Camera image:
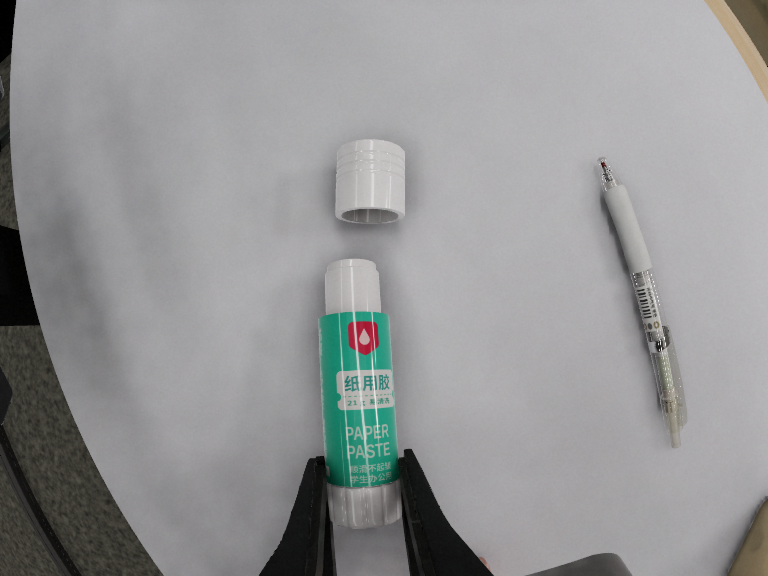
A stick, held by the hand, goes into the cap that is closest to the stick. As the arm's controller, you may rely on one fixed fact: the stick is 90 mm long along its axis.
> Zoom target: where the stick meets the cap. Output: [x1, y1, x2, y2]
[220, 100, 600, 480]
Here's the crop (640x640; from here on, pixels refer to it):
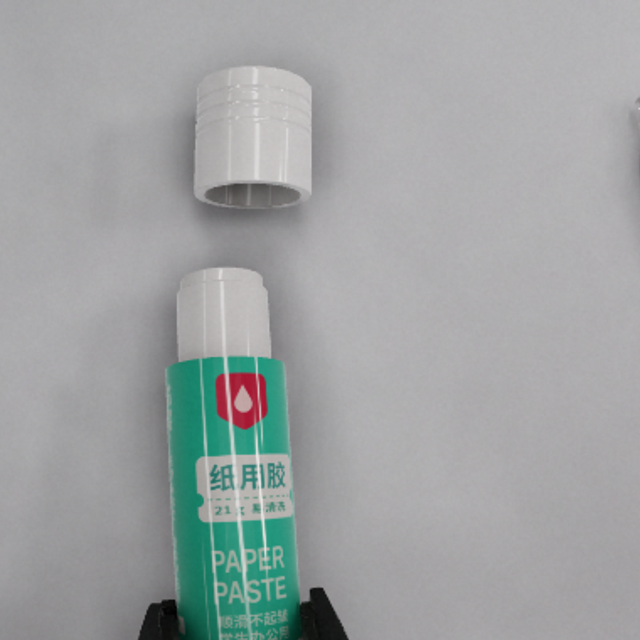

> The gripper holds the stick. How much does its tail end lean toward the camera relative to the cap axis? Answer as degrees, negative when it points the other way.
11

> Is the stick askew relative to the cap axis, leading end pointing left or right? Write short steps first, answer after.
Leading end at (221, 280)
50 mm back along its center line: (233, 516)
If it were straight, that would be at (220, 511)
The difference has a component of 13.9 px right
At about 4.78 px/mm, that's 13.9 / 4.78 = 2.9 mm
Its tail end leans asin(2.9 / 50) = 3° that way, so its leading end points left
Answer: left
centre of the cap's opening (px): (252, 195)
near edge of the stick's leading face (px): (220, 266)
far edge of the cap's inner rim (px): (251, 206)
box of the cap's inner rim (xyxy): [203, 183, 301, 206]
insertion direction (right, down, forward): [0.01, -1.00, 0.06]
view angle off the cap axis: 76°
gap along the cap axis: 18.1 mm
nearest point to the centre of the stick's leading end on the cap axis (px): (251, 279)
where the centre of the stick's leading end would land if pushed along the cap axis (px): (223, 198)
